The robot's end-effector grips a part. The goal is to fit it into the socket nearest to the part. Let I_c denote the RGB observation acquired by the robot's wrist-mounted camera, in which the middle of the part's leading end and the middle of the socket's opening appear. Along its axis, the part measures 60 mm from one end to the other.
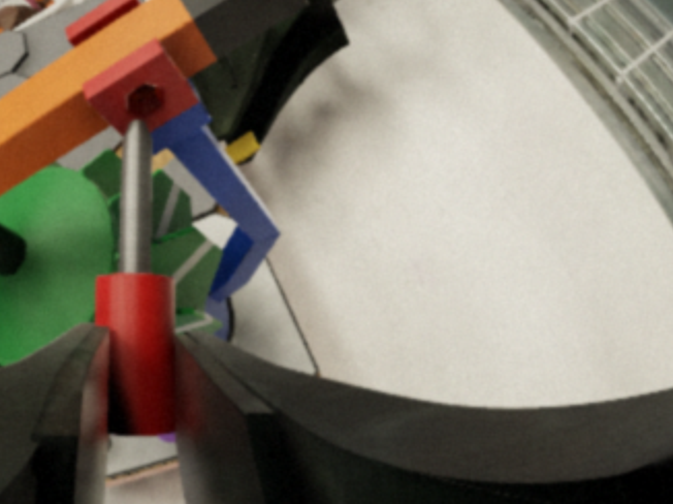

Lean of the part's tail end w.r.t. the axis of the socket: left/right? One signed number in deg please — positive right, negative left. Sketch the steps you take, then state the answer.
Leading end at (137, 122)
50 mm back along its center line: (134, 376)
If it were straight, that would be at (231, 349)
The difference has a component of 108.2 px left
At about 6.03 px/mm, that's 108.2 / 6.03 = 17.9 mm
Its tail end leans asin(17.9 / 50) = 21° that way, so its leading end points right
So: -21

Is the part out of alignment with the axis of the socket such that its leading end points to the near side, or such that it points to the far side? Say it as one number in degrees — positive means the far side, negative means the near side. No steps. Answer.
-13

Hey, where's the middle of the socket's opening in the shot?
(144, 101)

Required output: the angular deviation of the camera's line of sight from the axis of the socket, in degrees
46°

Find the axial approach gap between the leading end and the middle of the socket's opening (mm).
2.6 mm

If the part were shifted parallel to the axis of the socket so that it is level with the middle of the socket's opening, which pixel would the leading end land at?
(134, 113)

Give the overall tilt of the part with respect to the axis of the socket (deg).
25°
